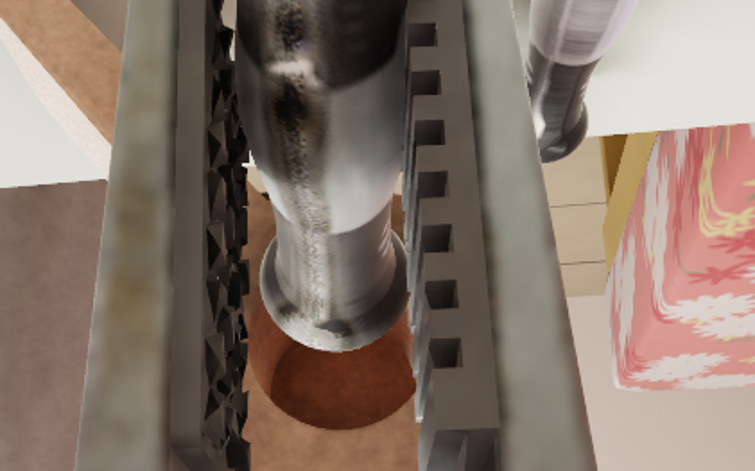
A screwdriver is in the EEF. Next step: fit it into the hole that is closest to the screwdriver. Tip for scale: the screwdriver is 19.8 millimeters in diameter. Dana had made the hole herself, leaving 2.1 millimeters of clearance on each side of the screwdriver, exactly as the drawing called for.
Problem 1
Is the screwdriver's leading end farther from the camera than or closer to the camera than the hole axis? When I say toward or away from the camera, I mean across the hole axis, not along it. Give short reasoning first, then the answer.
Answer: Leading end at (336, 284), hole at (339, 338)
Gap along the axis ≈ 0.8 mm
Pushed straight in, it lands at (336, 286)
Its miss has a component of 51.8 px farther from the camera
Scale that way ≈ 7.32 px/mm
Offset = 51.8 / 7.32 = 7.1 mm
=> farther
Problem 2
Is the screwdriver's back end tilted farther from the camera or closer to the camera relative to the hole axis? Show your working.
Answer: If it were straight, the screwdriver would be seen about 17° from end-on
It's seen about 21° from end-on
Its back end leans 21 - 17 = 4° farther from the camera, so its leading end points closer to the camera
=> farther
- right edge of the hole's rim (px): (432, 331)
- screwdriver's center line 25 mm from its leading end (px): (331, 203)
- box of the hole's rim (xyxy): [247, 251, 431, 429]
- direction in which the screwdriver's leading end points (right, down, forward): [0.02, 0.36, 0.93]
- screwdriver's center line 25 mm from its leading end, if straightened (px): (332, 217)
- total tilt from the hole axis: 4°
